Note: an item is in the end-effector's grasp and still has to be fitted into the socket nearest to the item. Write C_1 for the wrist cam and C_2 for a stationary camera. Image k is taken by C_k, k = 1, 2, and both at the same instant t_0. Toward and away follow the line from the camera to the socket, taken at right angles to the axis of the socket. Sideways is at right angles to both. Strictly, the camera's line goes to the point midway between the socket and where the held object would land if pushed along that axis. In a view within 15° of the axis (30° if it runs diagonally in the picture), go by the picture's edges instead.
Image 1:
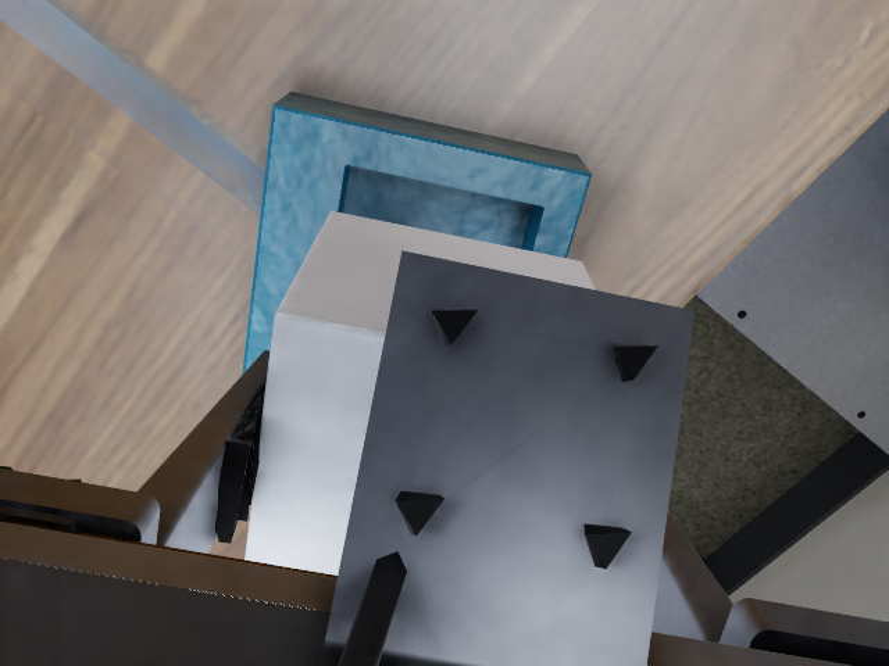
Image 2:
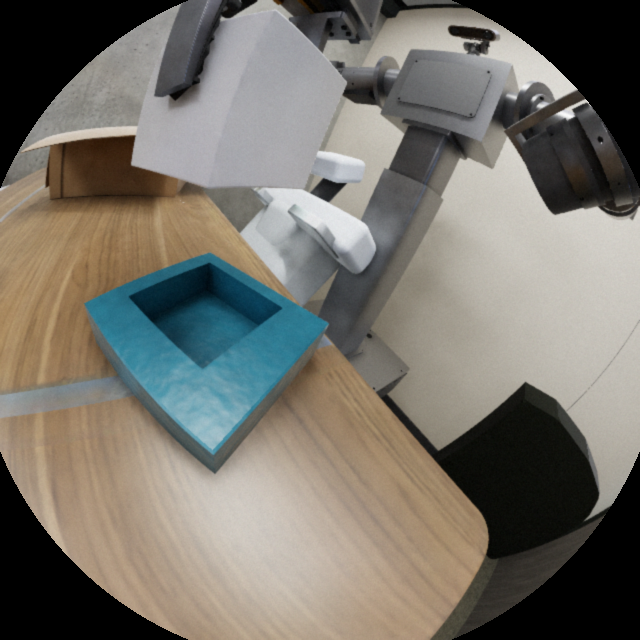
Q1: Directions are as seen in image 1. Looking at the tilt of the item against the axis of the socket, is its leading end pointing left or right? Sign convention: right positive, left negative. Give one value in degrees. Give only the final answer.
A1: 1
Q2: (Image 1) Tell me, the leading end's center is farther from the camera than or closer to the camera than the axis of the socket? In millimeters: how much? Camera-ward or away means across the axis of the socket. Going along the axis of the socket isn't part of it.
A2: closer, 8 mm
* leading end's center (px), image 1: (433, 349)
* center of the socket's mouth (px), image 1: (425, 279)
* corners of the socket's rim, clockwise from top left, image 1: (345, 164), (545, 206), (496, 380), (316, 345)
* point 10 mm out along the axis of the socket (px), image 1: (425, 289)
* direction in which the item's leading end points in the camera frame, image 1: [0.01, -0.42, 0.91]
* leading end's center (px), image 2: (217, 172)
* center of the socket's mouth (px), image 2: (205, 301)
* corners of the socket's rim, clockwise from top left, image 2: (128, 296), (209, 262), (283, 308), (202, 369)
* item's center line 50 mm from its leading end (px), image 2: (248, 77)
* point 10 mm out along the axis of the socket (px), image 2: (206, 287)
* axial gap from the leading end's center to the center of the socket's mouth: 73 mm
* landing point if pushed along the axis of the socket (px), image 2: (198, 293)
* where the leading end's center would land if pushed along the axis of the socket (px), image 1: (436, 258)
